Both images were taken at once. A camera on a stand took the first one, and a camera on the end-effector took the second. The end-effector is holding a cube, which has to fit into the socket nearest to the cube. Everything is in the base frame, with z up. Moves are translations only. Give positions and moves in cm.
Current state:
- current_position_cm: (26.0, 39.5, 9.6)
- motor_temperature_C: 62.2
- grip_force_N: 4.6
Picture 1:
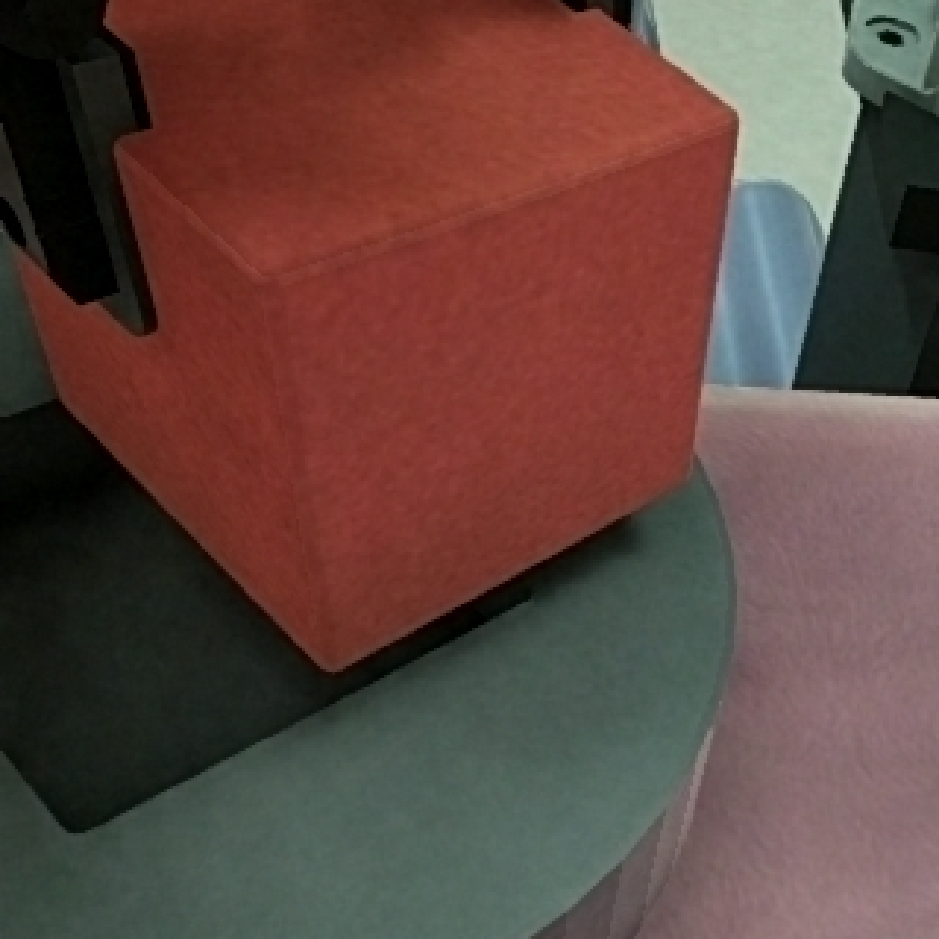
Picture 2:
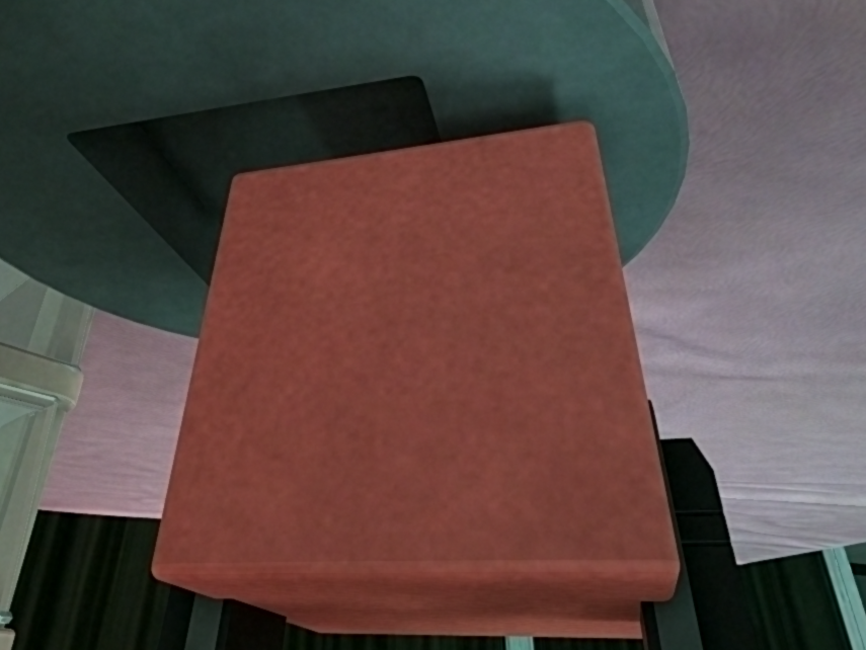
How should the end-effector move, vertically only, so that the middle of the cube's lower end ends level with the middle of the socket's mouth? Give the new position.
(26.0, 39.5, 8.6)
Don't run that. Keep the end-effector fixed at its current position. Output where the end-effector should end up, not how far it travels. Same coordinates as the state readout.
(26.0, 39.5, 9.6)
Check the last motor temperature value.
62.2 C
